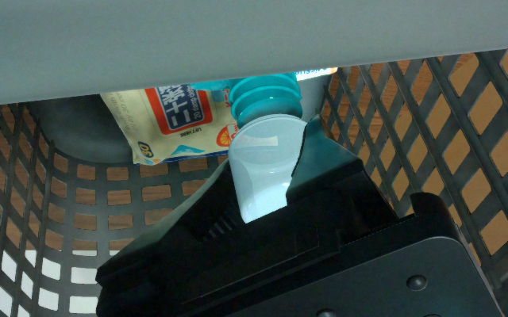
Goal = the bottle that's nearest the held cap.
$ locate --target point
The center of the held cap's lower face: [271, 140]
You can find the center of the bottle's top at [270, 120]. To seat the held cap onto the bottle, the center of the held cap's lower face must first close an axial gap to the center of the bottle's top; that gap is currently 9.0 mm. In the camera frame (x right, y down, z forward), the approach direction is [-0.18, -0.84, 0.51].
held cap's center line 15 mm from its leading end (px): [279, 171]
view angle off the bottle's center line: 56 degrees
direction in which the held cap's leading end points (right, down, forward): [-0.17, -0.79, 0.60]
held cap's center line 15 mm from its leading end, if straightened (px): [279, 174]
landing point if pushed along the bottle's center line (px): [266, 121]
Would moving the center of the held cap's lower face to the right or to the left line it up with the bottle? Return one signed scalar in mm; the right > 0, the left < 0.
1.6
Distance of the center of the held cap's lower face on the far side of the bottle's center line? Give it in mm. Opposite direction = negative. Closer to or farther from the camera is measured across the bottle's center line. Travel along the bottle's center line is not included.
0.2
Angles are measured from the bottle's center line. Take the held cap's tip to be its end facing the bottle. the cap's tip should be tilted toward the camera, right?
yes
